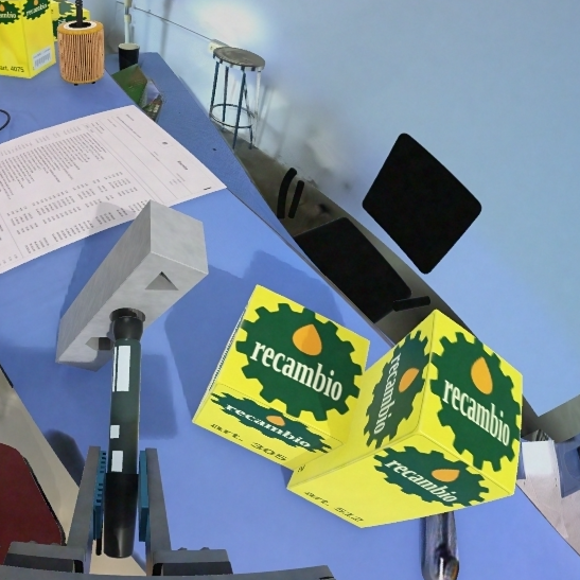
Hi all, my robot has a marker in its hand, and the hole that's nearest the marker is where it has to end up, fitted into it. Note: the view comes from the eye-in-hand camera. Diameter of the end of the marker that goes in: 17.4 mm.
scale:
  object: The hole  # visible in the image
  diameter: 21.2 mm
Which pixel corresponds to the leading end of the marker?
(128, 320)
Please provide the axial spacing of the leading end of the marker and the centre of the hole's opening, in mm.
1.5
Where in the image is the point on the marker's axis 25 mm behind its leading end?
(126, 361)
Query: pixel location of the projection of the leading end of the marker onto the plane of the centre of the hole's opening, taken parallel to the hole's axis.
(128, 317)
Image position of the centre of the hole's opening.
(127, 317)
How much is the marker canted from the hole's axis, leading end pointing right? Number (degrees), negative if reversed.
0
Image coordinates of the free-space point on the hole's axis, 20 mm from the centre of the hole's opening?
(126, 348)
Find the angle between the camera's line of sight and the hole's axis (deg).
58
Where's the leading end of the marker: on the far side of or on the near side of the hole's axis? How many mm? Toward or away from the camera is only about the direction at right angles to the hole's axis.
0.2 mm to the far side
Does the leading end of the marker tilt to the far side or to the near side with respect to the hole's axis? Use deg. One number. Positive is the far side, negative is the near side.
-10
